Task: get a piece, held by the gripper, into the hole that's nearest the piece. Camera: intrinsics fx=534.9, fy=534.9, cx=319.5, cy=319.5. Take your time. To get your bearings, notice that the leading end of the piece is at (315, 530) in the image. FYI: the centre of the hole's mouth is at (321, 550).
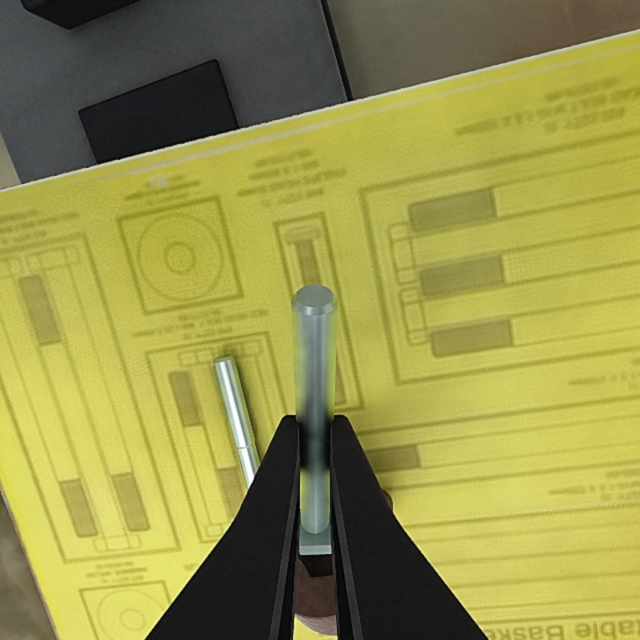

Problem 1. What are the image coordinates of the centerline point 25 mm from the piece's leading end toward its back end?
(315, 474)
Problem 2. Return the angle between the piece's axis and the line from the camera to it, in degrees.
28
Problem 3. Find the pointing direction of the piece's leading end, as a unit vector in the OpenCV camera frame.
[0.00, 0.76, 0.65]
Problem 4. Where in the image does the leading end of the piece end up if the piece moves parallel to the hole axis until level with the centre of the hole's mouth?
(334, 559)
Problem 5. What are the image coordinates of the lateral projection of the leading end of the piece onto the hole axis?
(301, 521)
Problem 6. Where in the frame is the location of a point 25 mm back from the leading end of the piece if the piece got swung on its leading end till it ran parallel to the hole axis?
(287, 489)
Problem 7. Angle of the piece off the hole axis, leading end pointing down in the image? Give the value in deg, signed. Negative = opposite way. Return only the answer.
+8
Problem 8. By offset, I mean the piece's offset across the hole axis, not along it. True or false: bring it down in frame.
False
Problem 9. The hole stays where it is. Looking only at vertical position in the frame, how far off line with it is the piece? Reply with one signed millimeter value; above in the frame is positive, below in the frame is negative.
-2.8 mm
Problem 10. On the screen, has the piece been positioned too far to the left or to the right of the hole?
It has been positioned too far to the right.
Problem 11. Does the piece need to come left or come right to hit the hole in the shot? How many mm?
Left, 3.7 mm
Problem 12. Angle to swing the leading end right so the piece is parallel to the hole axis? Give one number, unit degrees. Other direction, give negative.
+14
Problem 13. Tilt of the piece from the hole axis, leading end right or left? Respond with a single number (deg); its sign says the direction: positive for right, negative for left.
-14
